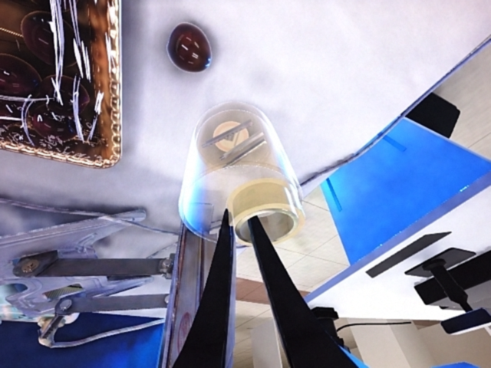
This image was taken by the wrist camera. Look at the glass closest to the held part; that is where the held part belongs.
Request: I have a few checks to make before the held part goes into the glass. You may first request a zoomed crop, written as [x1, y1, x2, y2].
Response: [160, 50, 440, 330]
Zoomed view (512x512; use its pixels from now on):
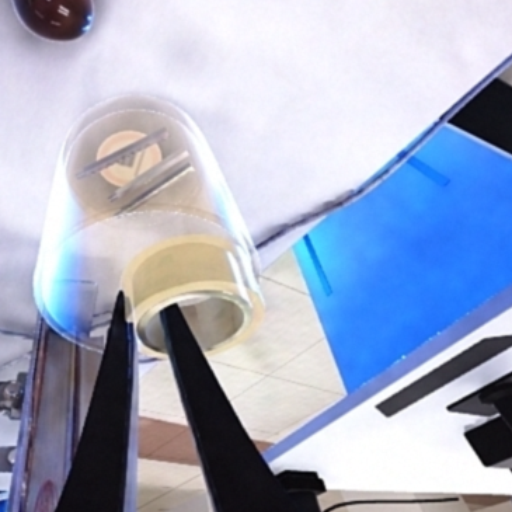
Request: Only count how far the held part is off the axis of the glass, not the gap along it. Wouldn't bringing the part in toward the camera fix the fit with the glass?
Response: No
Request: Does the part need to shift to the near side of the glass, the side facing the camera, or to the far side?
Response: far
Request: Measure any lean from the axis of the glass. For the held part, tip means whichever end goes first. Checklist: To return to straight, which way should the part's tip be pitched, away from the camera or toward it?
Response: The tip should be pitched 3° away from the camera.
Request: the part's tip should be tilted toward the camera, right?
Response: no
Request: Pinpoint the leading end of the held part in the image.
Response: [184, 279]
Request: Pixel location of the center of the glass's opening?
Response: [149, 294]
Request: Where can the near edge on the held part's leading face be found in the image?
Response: [180, 234]
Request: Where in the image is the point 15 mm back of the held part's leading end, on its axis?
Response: [193, 319]
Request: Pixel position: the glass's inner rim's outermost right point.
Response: [253, 278]
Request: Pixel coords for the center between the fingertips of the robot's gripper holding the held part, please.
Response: [142, 293]
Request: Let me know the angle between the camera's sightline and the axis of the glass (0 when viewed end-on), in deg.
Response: 50 deg
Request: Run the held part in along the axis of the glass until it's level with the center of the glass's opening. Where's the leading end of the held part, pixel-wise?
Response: [181, 264]
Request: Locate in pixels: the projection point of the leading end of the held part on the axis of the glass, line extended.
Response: [151, 309]
